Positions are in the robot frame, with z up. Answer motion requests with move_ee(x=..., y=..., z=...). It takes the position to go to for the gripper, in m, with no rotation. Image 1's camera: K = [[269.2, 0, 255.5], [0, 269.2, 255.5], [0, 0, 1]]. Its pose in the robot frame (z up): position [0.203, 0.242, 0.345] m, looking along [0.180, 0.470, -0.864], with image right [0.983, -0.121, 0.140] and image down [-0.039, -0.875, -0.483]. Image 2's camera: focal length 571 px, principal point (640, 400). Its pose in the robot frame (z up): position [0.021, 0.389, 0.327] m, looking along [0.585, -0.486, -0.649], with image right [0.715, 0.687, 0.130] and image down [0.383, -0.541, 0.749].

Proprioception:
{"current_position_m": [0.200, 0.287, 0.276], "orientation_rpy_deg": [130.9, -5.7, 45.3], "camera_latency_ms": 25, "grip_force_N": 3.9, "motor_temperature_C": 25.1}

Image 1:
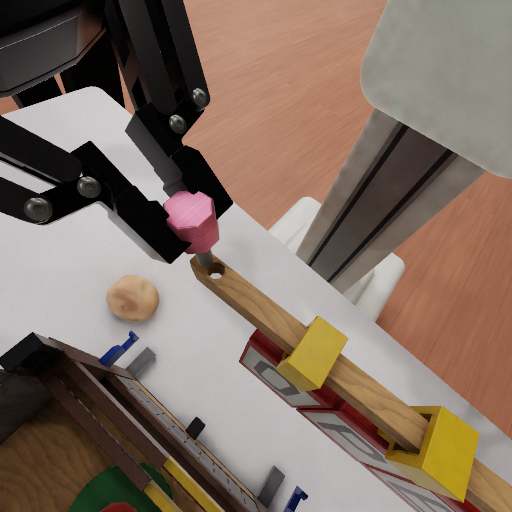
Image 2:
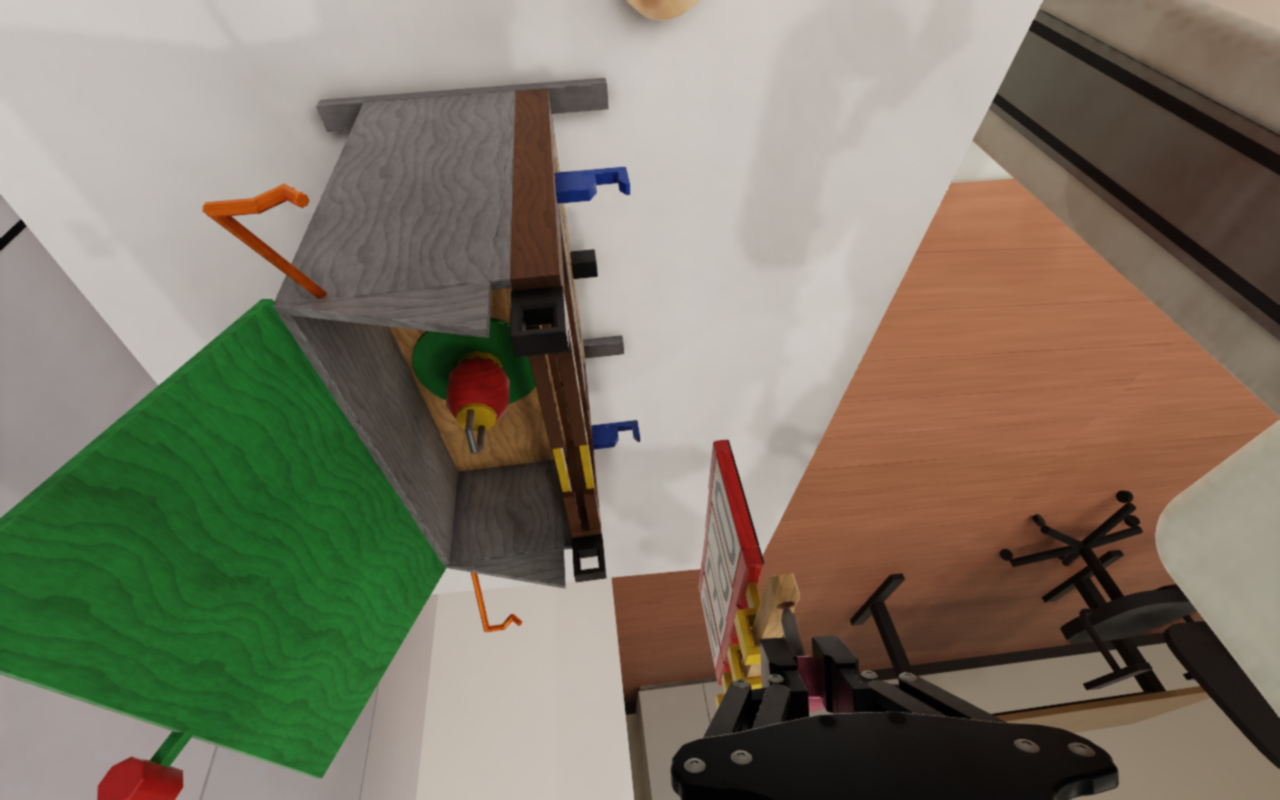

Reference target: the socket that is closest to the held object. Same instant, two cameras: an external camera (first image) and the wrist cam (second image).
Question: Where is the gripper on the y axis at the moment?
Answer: 0.287 m
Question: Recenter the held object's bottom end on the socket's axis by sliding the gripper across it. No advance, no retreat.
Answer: move_ee(x=0.203, y=0.286, z=0.276)
